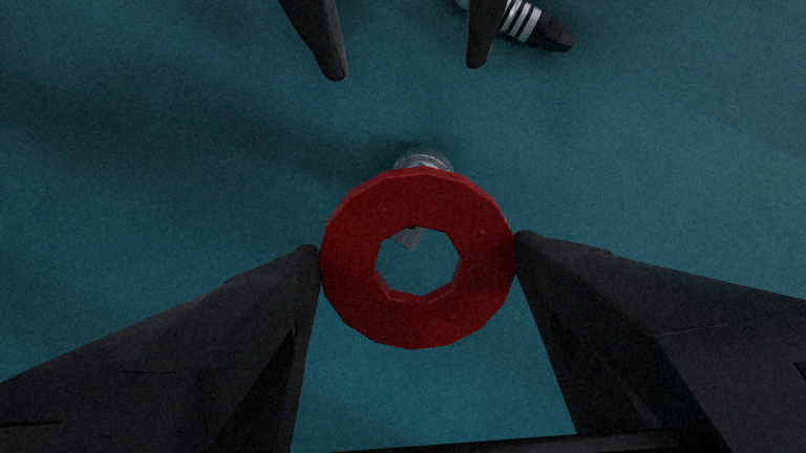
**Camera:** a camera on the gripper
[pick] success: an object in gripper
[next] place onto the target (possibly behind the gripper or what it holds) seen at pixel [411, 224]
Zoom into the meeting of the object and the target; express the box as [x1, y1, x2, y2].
[230, 110, 540, 420]
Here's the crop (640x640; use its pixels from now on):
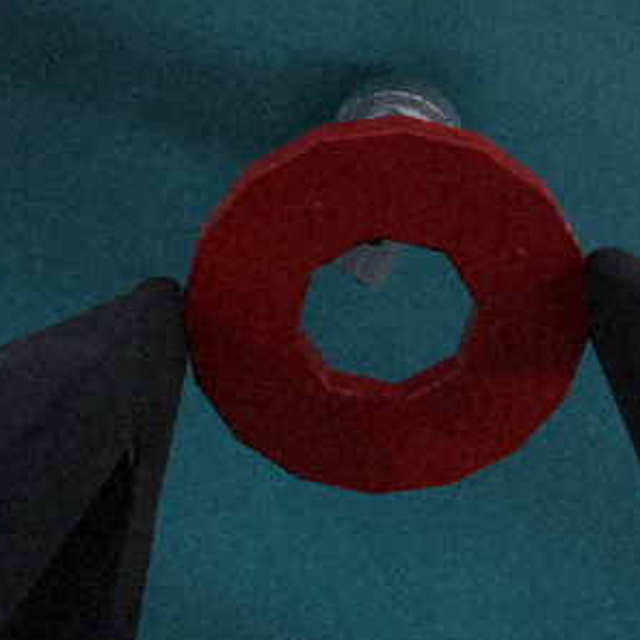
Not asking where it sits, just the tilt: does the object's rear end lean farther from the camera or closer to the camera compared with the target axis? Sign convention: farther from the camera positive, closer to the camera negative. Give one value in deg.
5.4
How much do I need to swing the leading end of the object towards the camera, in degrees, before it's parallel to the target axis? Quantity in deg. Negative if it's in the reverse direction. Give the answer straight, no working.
-5.4
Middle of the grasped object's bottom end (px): [385, 302]
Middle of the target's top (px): [374, 235]
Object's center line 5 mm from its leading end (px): [387, 323]
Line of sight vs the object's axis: 26.5 deg
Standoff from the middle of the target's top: 32.9 mm
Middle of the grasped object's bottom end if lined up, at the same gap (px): [352, 323]
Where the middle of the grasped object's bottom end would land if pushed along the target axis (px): [401, 217]
